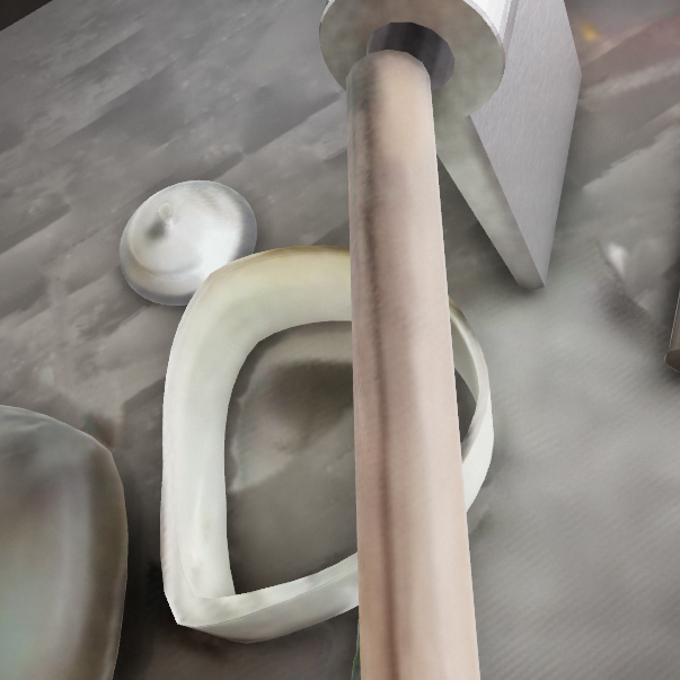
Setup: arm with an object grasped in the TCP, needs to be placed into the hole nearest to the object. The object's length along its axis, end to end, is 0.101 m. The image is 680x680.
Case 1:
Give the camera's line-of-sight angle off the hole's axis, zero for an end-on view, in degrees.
48 degrees
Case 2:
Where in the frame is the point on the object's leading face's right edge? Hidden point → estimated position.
(429, 90)
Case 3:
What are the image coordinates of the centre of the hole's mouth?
(410, 59)
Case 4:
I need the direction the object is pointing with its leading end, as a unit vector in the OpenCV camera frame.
[-0.04, -0.91, 0.40]
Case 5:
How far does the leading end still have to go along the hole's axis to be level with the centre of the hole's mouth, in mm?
4.4 mm
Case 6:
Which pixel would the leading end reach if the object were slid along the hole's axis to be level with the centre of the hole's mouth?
(394, 58)
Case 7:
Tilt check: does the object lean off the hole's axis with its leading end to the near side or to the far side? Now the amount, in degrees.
Far side, 9 degrees
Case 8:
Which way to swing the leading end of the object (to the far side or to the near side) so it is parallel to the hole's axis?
Near side
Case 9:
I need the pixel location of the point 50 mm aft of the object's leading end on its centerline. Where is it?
(406, 434)
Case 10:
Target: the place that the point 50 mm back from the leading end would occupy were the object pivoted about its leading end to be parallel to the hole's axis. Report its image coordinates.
(293, 442)
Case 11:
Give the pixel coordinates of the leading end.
(387, 85)
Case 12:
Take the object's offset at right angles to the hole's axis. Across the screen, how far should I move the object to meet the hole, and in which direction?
2.0 mm to the right
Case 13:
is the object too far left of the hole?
yes
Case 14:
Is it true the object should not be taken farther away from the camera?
Yes
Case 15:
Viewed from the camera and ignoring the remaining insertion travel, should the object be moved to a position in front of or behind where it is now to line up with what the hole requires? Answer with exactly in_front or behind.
in_front
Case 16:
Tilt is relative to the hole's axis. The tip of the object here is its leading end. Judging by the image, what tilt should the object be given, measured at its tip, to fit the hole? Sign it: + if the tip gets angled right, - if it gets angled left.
13°
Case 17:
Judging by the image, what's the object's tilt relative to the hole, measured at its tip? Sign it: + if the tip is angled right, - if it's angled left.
-13°
